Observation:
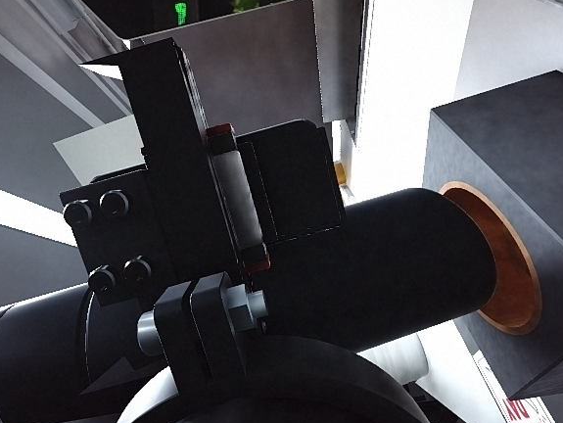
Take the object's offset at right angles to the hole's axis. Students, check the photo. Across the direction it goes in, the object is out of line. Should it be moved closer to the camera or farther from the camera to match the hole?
Closer

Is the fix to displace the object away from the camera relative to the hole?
No

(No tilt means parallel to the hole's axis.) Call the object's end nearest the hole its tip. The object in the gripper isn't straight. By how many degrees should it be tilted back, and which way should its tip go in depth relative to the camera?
15°, tip toward the camera

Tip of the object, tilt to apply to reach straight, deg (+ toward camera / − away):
15°

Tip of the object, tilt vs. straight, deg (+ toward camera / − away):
-15°

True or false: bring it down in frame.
True

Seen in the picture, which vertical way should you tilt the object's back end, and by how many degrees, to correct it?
Up, 5°

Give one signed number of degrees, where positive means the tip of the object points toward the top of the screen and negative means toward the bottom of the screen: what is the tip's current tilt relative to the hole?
5

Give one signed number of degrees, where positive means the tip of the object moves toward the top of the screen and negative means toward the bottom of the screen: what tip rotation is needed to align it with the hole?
-5
